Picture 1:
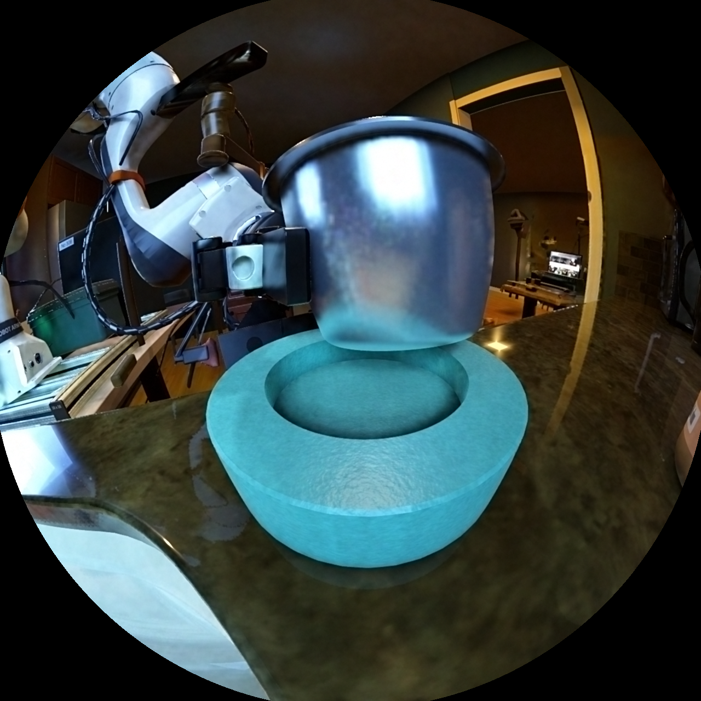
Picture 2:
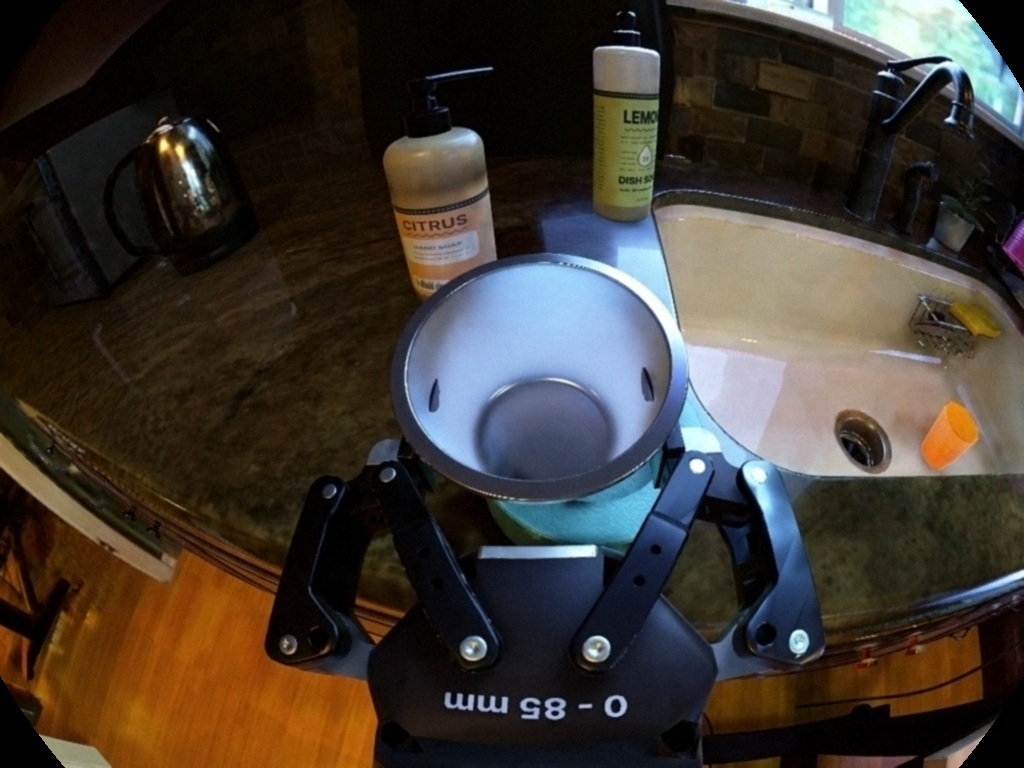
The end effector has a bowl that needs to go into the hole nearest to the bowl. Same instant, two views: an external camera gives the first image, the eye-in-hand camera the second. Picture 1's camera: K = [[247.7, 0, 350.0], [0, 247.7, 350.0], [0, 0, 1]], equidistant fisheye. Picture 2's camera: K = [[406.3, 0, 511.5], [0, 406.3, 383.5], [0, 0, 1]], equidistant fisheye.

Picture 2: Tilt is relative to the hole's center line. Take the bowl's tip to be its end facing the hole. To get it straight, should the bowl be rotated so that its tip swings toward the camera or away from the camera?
Toward the camera
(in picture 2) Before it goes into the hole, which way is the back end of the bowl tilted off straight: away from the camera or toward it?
The back end is tilted 10° toward the camera.
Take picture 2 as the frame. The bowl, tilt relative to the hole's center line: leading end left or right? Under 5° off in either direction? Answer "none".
none
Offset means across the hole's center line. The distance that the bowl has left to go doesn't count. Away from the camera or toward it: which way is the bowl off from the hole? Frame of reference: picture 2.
toward
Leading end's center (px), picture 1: (402, 332)
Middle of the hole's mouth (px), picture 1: (366, 368)
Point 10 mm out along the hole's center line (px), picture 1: (365, 340)
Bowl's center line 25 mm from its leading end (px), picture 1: (396, 267)
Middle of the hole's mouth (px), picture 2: (592, 432)
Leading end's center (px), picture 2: (544, 435)
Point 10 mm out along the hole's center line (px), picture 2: (594, 418)
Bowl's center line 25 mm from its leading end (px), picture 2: (541, 405)
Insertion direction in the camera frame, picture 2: [0.08, 0.68, 0.73]
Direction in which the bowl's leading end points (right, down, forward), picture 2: [0.11, 0.54, 0.83]
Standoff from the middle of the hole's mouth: 7 mm
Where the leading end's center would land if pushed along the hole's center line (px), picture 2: (544, 444)
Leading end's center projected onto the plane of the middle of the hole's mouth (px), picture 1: (401, 348)
